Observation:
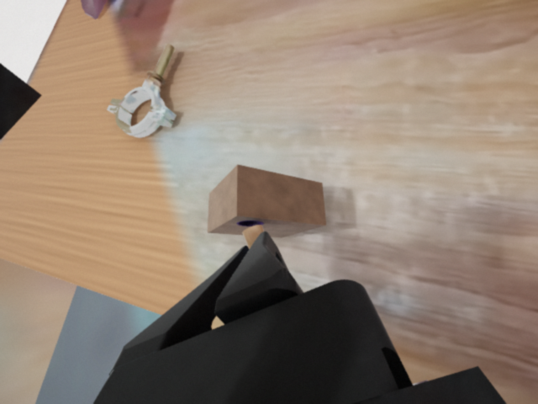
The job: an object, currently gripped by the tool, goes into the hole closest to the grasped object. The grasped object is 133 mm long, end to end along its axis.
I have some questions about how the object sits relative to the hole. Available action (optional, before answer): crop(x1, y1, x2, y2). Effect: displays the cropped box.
crop(200, 170, 300, 270)
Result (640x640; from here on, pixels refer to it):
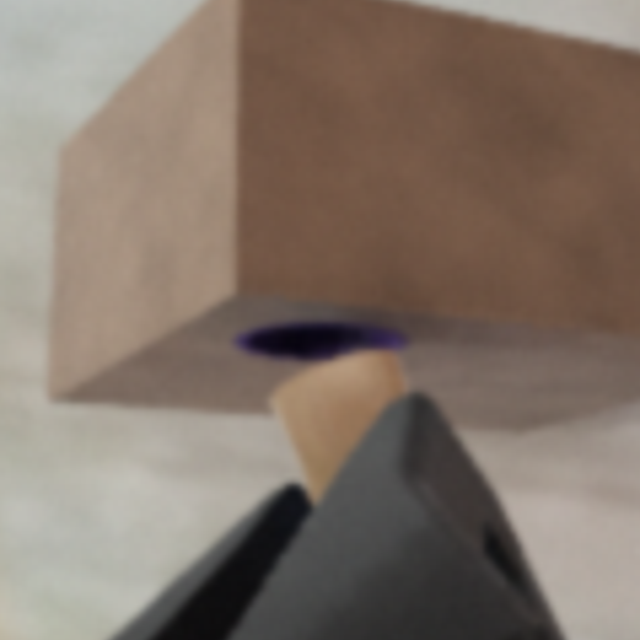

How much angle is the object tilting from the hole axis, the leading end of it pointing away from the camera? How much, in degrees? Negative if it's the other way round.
+4

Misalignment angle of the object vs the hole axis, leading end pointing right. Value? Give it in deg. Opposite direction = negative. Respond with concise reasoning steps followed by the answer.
Leading end at [334, 377]
10 mm back along its center line: [373, 482]
If it were straight, that would be at [334, 490]
The difference has a component of 38.3 px right
At about 11.5 px/mm, that's 38.3 / 11.5 = 3.3 mm
Its tail end leans asin(3.3 / 10) = 19° that way, so its leading end points left
=> -19
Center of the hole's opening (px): [321, 342]
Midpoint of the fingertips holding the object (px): [382, 494]
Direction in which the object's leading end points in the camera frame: [-0.36, -0.88, 0.32]
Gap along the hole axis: 4.9 mm
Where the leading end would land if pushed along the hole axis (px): [334, 323]
